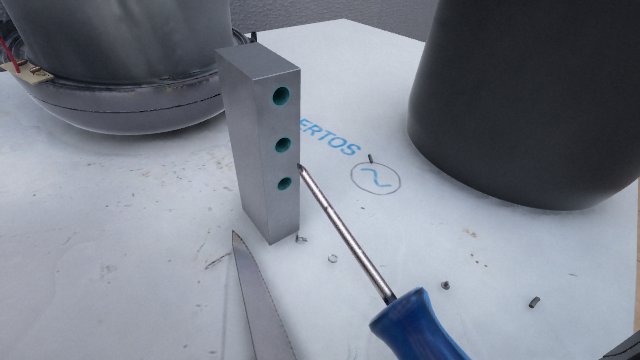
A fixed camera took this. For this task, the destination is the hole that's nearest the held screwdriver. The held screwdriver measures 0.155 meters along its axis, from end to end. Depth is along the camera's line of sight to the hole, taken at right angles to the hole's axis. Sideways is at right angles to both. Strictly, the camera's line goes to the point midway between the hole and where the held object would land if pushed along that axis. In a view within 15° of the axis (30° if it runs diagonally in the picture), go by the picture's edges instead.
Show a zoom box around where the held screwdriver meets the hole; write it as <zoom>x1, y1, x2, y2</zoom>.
<zoom>250, 120, 350, 220</zoom>
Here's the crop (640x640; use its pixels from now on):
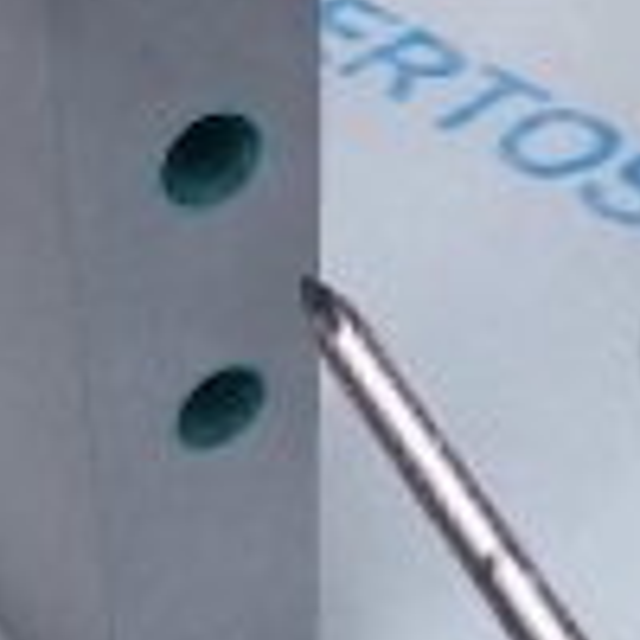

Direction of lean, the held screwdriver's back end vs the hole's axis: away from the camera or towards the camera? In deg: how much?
Away, 8°

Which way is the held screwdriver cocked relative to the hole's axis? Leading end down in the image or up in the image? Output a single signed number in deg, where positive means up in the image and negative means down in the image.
10

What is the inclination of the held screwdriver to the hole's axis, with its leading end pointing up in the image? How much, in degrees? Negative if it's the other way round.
10

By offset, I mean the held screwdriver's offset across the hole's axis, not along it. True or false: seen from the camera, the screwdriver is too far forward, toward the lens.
False

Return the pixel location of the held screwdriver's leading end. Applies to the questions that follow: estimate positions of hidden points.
(305, 279)

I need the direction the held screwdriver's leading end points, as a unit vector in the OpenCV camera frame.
[-0.52, -0.73, 0.45]

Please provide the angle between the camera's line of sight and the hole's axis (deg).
45°

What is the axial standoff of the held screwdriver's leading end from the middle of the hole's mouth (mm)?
13.6 mm

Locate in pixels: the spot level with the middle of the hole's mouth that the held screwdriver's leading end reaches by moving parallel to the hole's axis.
(206, 185)

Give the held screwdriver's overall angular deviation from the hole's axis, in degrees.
13°
